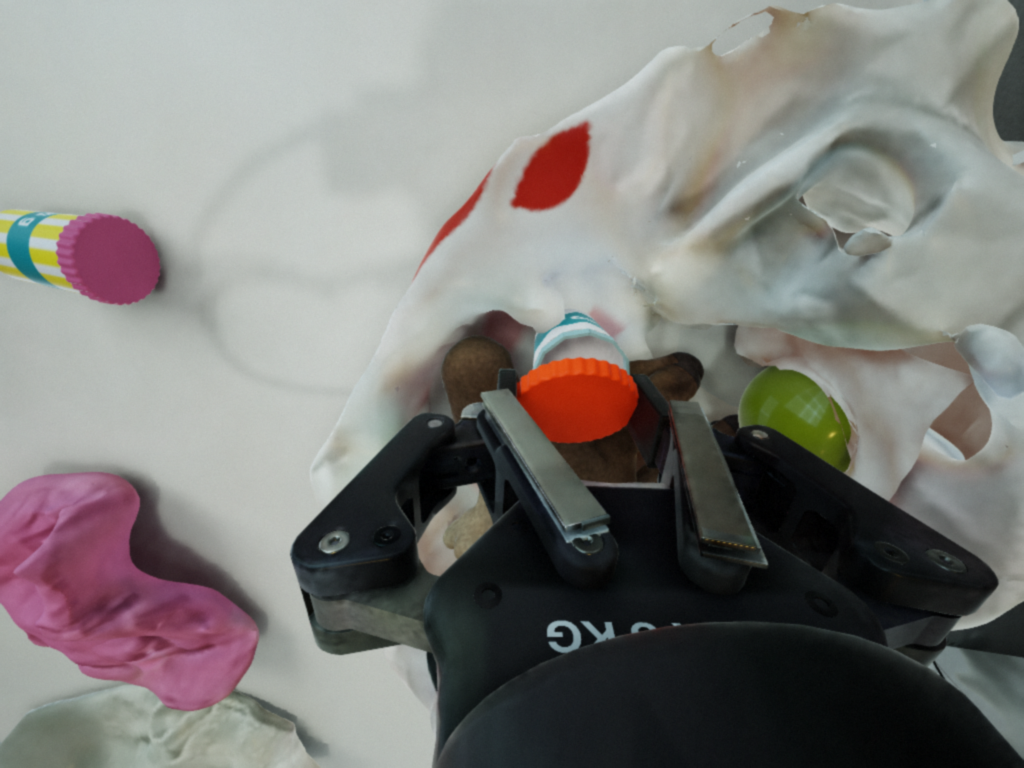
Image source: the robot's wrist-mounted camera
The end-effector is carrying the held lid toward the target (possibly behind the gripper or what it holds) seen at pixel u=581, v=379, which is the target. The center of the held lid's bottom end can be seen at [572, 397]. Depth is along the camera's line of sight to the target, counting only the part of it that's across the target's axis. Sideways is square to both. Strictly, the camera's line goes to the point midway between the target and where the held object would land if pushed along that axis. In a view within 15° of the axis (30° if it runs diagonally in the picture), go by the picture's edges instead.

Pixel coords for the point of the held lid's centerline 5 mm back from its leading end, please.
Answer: [573, 407]
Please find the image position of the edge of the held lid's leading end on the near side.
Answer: [553, 359]
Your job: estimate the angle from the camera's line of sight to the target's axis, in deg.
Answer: 28°
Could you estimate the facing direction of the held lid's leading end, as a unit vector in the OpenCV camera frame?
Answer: [0.01, -0.79, 0.61]
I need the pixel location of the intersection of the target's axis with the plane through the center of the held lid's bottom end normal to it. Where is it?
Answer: [589, 400]
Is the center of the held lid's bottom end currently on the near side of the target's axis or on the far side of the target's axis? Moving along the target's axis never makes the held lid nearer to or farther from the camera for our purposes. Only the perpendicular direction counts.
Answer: Near side
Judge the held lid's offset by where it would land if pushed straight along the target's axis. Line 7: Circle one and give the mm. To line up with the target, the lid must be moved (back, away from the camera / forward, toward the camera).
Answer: Back, away from the camera, 3.8 mm
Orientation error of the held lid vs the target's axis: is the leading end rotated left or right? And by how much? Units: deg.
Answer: Right, 10°
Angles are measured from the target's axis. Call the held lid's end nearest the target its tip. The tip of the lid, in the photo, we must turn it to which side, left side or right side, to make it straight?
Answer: left
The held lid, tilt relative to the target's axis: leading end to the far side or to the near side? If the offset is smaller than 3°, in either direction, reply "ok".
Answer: Near side
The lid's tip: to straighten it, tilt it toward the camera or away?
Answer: Away, by 24°.
